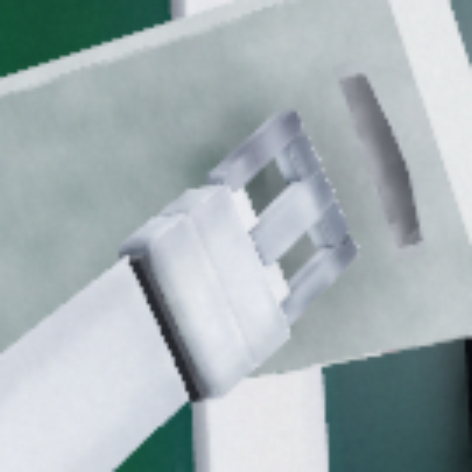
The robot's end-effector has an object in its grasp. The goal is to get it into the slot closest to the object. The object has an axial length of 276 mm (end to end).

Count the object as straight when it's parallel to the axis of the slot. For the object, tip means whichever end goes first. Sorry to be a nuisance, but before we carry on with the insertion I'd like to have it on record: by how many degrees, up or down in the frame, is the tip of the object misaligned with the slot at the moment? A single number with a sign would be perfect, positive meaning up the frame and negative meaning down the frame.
+8.5°
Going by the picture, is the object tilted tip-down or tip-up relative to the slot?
tip-up
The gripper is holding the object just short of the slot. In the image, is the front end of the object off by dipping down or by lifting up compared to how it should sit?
up
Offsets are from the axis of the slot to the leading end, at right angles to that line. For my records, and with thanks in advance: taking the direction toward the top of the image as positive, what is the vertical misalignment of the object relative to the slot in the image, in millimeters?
-2.2 mm
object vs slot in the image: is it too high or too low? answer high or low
low
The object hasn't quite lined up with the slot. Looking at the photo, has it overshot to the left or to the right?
It has overshot to the left.
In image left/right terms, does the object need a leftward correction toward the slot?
No
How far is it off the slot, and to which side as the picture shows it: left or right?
5.6 mm to the left
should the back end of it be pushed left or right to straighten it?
right
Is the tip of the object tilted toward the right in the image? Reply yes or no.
yes
